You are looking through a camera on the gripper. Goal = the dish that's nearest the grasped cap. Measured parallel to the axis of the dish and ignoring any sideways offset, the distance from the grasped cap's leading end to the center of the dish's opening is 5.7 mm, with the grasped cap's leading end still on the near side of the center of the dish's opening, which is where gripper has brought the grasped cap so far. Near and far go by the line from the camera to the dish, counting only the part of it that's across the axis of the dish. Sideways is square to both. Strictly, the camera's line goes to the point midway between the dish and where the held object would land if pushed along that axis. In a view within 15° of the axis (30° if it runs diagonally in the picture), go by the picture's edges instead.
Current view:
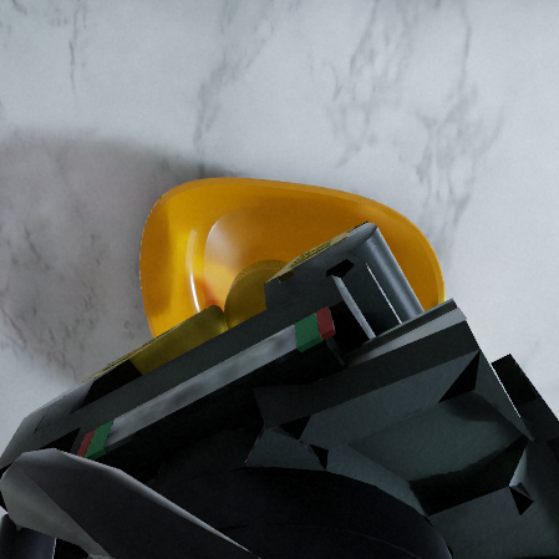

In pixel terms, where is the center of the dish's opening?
(278, 314)

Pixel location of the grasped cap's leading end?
(272, 301)

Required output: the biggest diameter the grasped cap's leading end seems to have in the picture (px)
89 px

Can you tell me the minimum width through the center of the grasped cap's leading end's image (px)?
83 px

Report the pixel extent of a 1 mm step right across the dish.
2.8

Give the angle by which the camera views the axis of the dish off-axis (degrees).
23.0°

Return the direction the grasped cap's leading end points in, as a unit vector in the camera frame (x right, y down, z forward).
[0.04, -0.23, 0.97]

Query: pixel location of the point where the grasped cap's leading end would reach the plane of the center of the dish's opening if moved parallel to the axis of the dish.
(274, 296)

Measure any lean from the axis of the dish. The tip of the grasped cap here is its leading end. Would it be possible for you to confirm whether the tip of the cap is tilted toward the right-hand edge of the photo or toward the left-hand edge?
It is tilted toward the left-hand edge.

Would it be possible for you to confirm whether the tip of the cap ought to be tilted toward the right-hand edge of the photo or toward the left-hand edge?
It ought to be tilted toward the right-hand edge.

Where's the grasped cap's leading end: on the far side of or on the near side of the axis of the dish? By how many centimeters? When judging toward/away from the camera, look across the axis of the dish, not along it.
near side, 0.58 cm

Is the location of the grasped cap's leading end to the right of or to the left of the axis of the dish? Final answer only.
left
